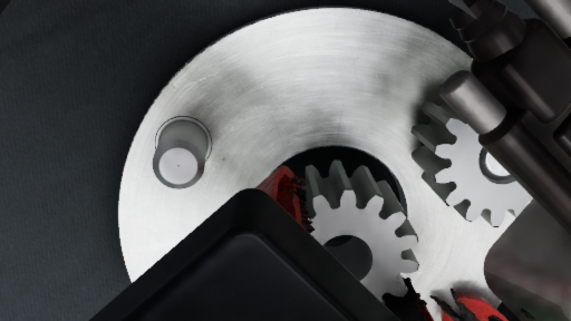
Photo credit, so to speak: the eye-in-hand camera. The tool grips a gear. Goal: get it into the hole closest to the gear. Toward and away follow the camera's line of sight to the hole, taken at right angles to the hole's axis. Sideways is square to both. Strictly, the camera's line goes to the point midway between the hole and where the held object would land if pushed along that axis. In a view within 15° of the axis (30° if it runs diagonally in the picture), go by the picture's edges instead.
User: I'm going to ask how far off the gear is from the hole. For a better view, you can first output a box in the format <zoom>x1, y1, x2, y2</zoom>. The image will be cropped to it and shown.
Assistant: <zoom>220, 61, 480, 321</zoom>
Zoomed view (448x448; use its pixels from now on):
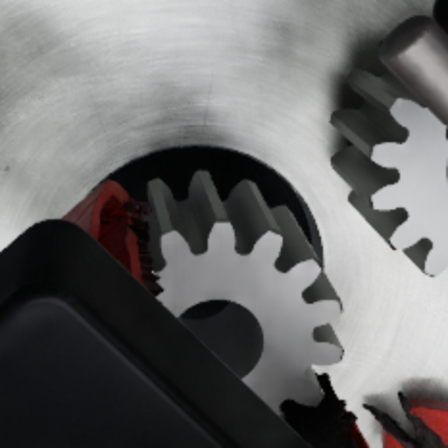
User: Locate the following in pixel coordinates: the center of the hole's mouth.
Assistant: (191, 275)
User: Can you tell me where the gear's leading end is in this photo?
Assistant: (196, 281)
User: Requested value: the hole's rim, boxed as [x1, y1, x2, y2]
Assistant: [59, 147, 321, 395]
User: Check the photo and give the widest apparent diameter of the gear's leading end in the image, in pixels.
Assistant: 233
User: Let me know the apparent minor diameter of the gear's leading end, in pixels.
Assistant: 213
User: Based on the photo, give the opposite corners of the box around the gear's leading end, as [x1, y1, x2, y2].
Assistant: [79, 169, 310, 384]
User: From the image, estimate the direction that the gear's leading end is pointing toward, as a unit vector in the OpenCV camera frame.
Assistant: [-0.06, -0.30, 0.95]
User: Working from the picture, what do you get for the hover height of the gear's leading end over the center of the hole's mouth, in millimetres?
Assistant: 10
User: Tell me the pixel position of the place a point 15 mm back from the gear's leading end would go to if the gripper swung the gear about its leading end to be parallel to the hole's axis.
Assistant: (209, 312)
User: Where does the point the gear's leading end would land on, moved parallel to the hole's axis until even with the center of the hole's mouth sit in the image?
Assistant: (187, 261)
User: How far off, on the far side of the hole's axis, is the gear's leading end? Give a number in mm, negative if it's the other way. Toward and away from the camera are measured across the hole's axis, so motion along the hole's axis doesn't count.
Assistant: -3
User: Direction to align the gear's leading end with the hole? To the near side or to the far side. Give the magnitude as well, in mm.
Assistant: 3 mm to the far side
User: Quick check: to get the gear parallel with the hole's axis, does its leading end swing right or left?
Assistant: left
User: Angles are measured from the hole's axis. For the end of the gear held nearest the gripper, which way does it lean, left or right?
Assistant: left
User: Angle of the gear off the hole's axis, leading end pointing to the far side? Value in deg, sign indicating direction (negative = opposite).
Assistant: -1.4
